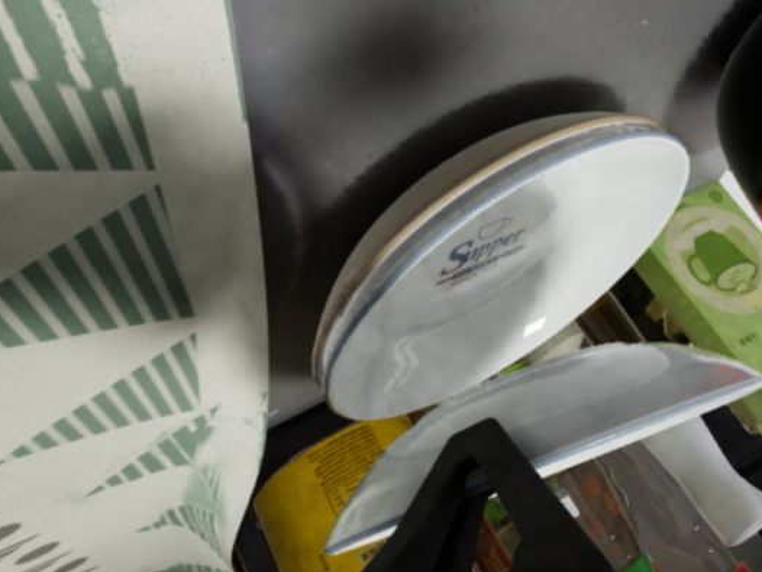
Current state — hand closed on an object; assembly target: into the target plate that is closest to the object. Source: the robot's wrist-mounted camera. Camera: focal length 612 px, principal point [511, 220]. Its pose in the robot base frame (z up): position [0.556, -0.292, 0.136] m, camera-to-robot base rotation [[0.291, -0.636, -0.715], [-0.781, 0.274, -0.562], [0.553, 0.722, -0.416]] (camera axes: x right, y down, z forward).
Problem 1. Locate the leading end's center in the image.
[526, 388]
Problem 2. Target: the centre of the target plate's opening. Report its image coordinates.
[525, 293]
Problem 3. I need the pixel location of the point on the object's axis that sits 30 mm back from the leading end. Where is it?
[553, 465]
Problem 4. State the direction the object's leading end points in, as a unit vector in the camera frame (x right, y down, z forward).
[-0.33, -0.86, 0.39]
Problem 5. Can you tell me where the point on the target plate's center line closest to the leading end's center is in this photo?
[578, 366]
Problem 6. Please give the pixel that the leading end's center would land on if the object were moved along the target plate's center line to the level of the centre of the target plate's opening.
[470, 306]
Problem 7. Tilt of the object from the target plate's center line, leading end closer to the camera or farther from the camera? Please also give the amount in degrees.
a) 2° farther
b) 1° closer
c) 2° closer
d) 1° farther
c
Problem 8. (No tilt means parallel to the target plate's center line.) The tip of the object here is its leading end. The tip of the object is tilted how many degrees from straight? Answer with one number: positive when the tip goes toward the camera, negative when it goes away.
+2°
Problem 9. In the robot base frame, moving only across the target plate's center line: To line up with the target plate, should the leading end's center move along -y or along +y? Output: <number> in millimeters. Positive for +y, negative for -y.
-34.5
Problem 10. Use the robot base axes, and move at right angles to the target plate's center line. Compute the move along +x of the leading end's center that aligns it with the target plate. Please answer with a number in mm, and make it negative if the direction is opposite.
-11.5
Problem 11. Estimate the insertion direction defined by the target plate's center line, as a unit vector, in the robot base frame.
[0.00, 0.00, -1.00]
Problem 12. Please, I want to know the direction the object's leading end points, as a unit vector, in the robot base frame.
[0.17, -0.19, -0.97]
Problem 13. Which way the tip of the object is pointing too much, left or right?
It points too much to the right.
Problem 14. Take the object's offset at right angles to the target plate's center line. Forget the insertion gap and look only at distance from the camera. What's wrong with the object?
Too close to the camera.
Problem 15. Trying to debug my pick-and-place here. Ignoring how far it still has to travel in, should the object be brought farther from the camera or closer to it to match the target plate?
Farther
